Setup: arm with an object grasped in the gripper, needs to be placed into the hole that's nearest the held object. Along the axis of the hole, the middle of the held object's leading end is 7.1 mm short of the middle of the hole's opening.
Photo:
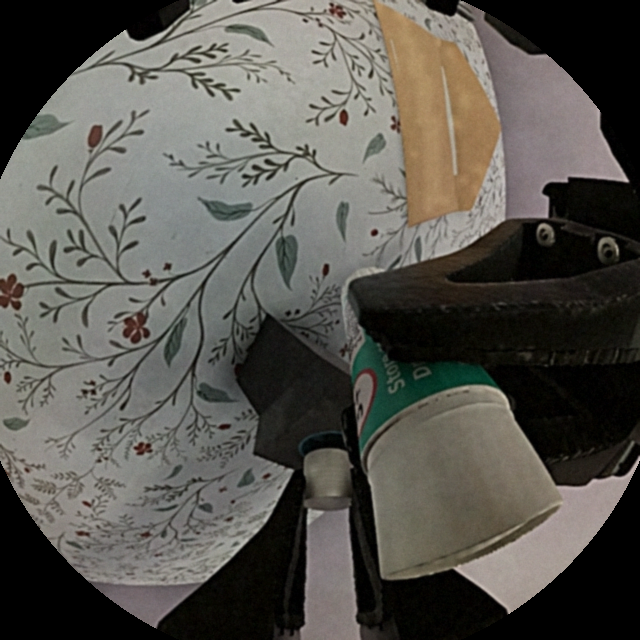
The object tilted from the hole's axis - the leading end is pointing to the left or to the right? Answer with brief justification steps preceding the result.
Leading end at (328, 459)
20 mm back along its center line: (329, 503)
If it were straight, that would be at (332, 503)
The difference has a component of 3.4 px to the left
At about 2.74 px/mm, that's 3.4 / 2.74 = 1.2 mm
Its rear end leans asin(1.2 / 20) = 3° that way, so its leading end points to the right
Final answer: Right

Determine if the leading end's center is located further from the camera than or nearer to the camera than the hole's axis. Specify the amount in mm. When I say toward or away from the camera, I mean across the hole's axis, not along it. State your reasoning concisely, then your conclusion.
Leading end at (328, 459), hole at (328, 448)
Gap along the axis ≈ 7.1 mm
Pushed straight in, it lands at (327, 446)
Its miss has a component of 2.1 px nearer to the camera
Scale that way ≈ 1.2 px/mm
Offset = 2.1 / 1.2 = 1.8 mm
Final answer: Nearer, 1.8 mm
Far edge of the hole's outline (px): (329, 461)
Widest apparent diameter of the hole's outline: 54 px
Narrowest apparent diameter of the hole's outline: 28 px
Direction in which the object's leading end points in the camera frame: [0.01, -0.47, 0.88]
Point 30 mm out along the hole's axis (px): (334, 511)
